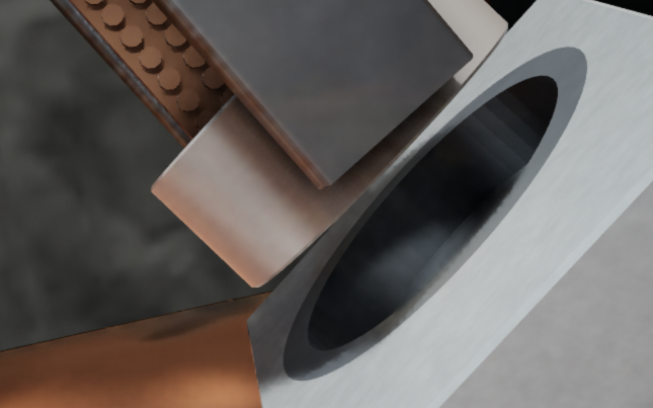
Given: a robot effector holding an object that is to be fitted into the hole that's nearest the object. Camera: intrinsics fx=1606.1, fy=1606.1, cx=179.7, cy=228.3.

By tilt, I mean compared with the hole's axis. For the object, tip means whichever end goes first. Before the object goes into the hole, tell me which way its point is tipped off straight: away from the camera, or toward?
Toward
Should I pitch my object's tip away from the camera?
Yes.
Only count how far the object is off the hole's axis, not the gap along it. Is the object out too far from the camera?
No
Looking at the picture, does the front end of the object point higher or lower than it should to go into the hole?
lower
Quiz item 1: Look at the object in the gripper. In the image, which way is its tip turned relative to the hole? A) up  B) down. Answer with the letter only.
B
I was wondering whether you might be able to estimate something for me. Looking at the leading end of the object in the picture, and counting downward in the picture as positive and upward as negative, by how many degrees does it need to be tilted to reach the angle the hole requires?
-2°
